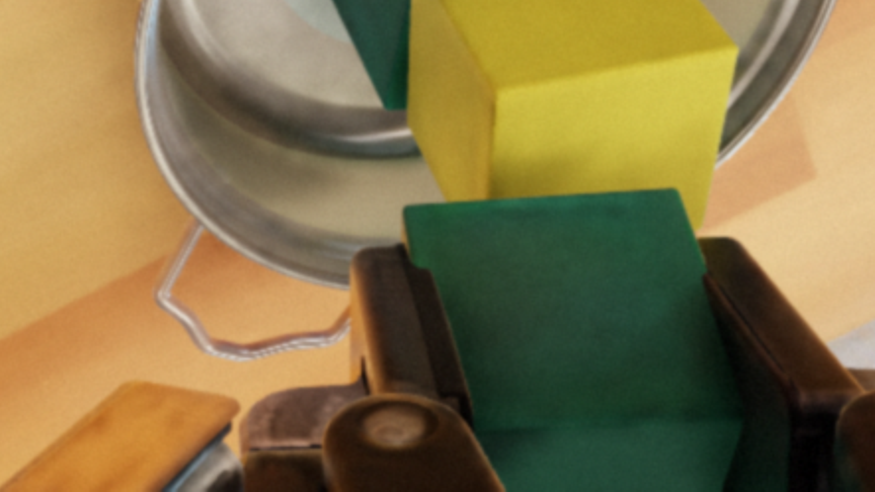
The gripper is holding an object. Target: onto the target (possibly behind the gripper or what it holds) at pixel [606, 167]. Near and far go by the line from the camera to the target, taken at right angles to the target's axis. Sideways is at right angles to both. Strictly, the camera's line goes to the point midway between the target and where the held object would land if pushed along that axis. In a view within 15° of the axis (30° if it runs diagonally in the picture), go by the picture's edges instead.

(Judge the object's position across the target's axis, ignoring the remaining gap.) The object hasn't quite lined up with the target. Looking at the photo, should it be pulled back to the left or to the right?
It should be pulled back to the right.

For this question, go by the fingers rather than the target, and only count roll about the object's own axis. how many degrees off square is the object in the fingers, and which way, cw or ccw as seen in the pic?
2° ccw

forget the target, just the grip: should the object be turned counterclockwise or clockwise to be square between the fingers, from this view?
clockwise

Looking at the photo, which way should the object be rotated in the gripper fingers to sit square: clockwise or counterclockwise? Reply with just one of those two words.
clockwise

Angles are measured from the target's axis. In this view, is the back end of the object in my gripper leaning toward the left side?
Yes
